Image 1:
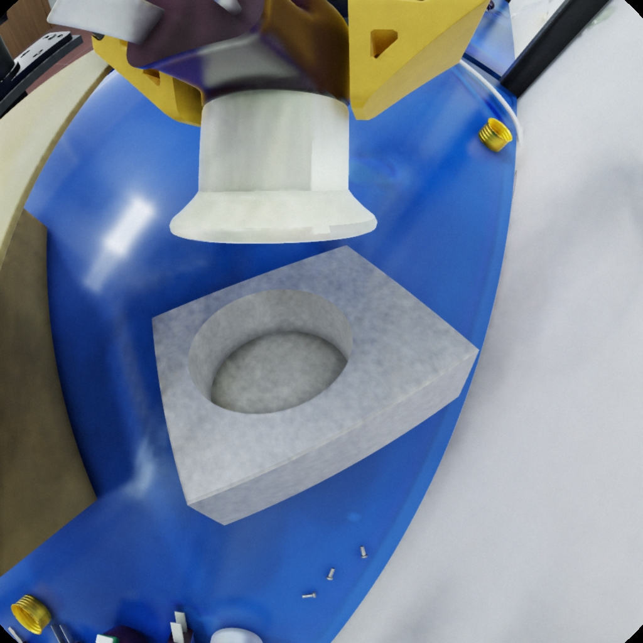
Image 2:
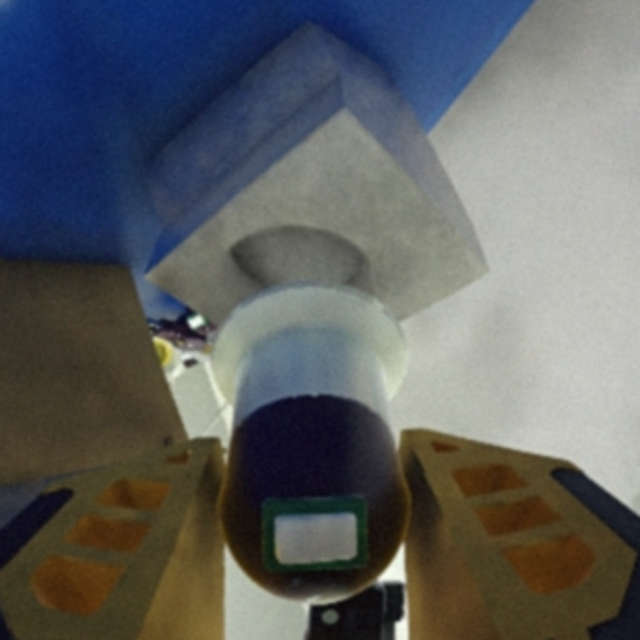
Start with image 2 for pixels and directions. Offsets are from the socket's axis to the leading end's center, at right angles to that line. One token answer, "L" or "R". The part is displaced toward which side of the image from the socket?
R
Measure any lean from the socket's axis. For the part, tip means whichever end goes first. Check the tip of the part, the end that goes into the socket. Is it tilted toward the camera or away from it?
Away from it
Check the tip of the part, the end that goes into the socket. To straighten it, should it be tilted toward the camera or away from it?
Toward the camera
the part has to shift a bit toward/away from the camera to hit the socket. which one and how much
away, 8 mm
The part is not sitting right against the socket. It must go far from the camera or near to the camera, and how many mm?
Far from the camera, by 8 mm.
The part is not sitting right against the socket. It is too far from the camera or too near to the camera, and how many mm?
Too near to the camera, by 8 mm.
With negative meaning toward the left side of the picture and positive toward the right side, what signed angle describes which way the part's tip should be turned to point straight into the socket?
+2°
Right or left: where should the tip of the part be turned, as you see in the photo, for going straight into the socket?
right
